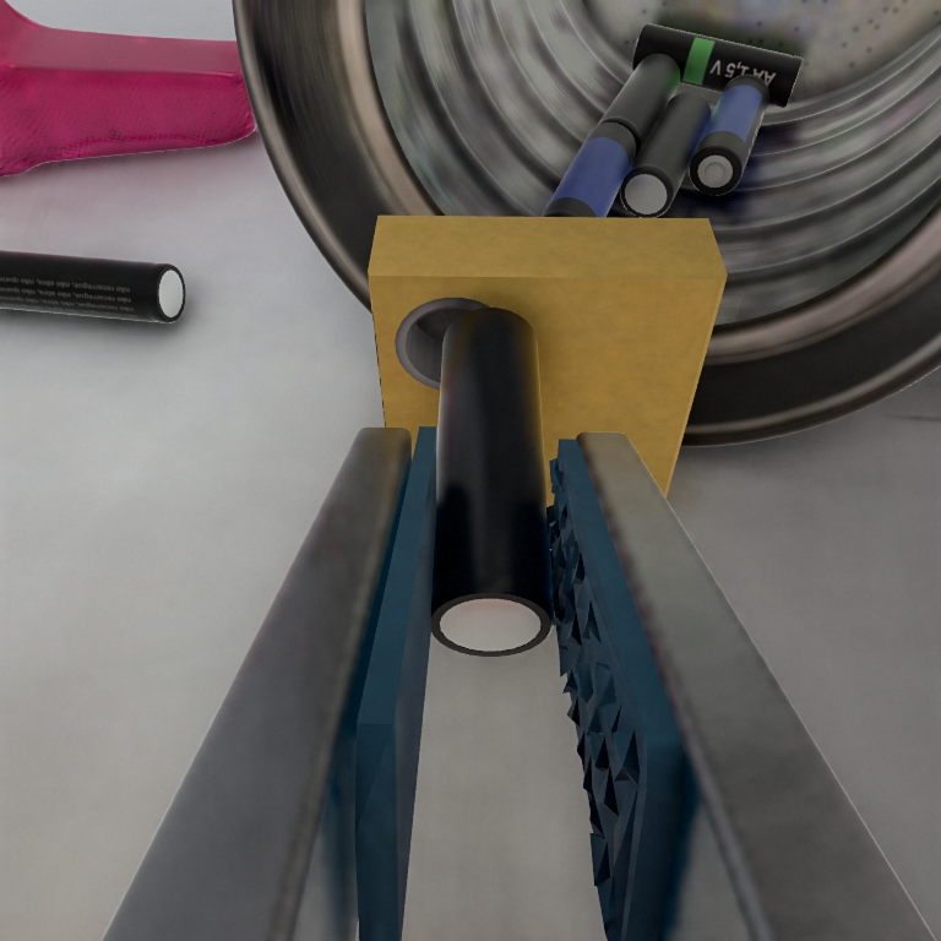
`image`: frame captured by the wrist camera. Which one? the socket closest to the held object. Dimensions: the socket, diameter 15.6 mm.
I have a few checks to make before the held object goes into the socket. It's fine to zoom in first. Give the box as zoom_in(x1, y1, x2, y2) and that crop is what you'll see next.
zoom_in(320, 190, 810, 680)
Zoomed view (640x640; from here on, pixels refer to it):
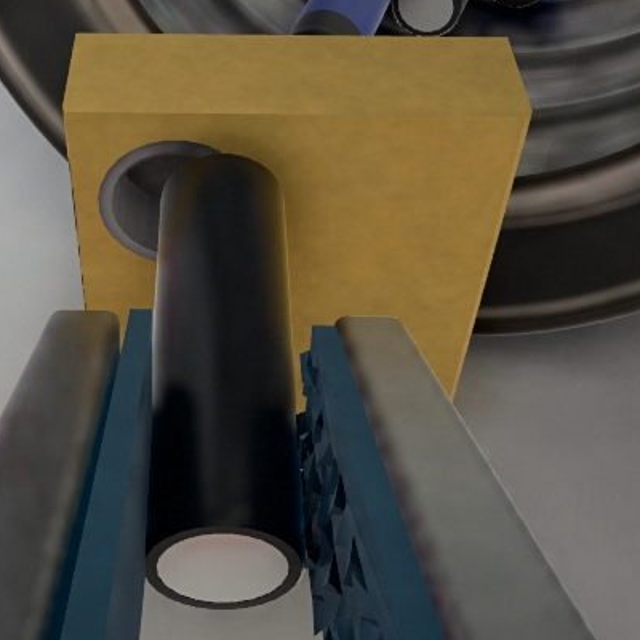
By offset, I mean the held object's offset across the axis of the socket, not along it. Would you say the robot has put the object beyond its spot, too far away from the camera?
No
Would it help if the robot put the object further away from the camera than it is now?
Yes
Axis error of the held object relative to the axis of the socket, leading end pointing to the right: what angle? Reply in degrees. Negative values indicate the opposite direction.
0
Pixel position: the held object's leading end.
(222, 192)
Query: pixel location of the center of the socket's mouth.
(177, 205)
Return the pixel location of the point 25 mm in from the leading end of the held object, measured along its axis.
(222, 350)
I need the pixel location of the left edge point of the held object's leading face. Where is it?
(164, 191)
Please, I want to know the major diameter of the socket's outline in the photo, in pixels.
131
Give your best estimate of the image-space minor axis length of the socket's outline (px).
103
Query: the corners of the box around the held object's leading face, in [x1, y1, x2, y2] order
[164, 145, 280, 236]
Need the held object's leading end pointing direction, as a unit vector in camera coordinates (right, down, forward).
[0.02, -0.74, 0.67]
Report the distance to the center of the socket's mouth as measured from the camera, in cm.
12.7 cm
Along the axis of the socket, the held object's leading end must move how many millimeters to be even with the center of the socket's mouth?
1.0 mm
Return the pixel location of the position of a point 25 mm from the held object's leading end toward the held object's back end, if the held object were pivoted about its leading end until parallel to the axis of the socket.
(221, 349)
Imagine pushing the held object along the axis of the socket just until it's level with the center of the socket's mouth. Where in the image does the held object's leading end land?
(222, 187)
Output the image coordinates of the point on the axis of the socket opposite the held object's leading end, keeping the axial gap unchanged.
(176, 210)
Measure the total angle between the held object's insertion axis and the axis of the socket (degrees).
0
